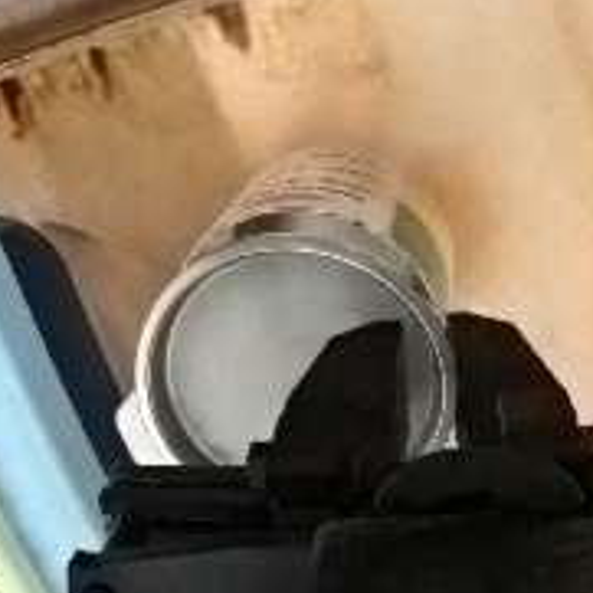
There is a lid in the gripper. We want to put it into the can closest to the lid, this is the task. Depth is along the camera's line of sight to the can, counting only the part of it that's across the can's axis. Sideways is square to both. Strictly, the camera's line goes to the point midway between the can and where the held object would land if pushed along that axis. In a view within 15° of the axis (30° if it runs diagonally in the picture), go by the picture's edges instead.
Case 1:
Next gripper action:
Tilt the lid's tail end 5.9° away from the camera, pivoting on its leading end. Shift the lid 1.8 mm left and 1.0 mm toward the camera. Then guide it straight in.
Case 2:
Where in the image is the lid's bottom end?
(298, 375)
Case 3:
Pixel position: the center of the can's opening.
(302, 342)
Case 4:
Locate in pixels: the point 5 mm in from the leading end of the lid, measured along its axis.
(294, 385)
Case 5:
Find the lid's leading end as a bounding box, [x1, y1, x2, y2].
[164, 244, 436, 492]
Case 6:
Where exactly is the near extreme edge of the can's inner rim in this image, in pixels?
(351, 221)
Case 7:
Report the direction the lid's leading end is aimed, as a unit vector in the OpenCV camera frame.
[0.08, -0.12, 0.99]
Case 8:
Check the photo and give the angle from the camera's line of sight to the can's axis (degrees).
27.7°
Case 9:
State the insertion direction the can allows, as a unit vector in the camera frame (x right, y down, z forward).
[0.14, -0.20, 0.97]
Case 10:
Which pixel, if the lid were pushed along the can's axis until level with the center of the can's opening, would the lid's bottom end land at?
(308, 349)
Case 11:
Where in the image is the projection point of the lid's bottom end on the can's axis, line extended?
(291, 367)
